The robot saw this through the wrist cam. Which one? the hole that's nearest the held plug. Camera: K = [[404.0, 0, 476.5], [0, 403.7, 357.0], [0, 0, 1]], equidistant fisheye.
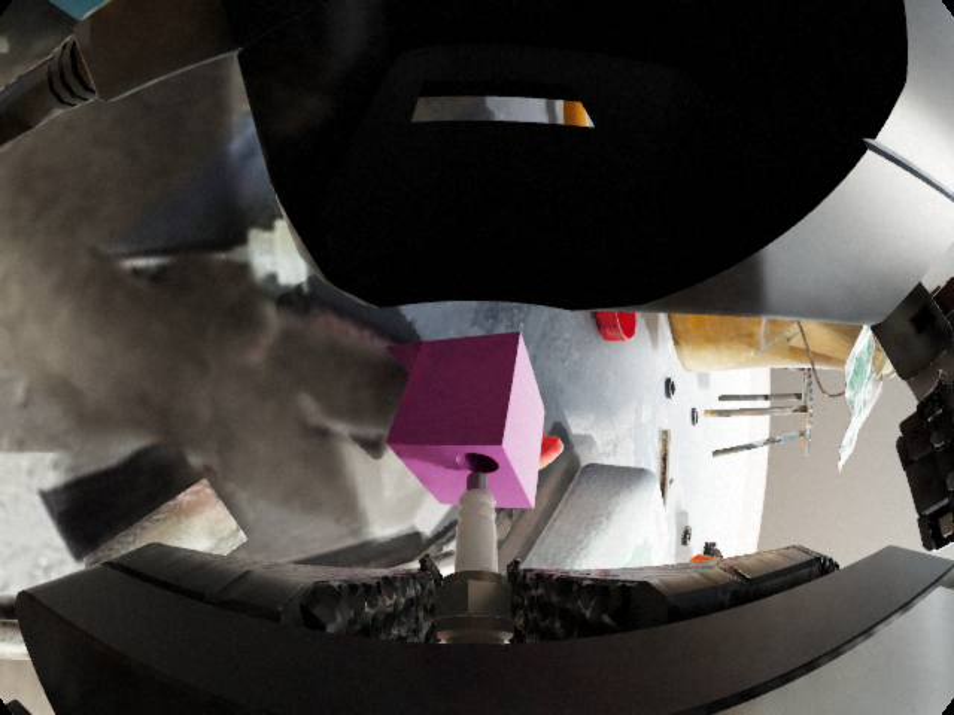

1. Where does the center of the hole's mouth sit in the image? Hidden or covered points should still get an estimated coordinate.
[477, 463]
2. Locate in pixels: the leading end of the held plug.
[477, 476]
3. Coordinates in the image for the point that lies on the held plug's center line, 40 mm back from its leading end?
[475, 611]
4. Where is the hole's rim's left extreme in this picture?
[456, 459]
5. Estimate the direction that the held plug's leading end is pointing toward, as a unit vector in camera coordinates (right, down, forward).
[0.01, -0.64, 0.77]
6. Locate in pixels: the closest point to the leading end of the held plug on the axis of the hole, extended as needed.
[476, 469]
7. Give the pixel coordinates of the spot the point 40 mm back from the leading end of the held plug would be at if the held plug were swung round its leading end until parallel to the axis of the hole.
[448, 612]
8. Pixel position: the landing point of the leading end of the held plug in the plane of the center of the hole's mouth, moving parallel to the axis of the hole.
[478, 470]
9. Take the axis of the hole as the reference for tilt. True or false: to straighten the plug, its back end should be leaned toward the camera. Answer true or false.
false
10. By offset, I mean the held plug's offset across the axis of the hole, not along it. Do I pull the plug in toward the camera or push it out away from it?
Pull it in toward the camera, 4.4 mm.
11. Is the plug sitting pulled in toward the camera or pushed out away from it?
Pushed out away from the camera, 4.4 mm.
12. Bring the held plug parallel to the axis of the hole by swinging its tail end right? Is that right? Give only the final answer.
no
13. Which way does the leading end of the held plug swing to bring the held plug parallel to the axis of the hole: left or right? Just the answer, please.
right
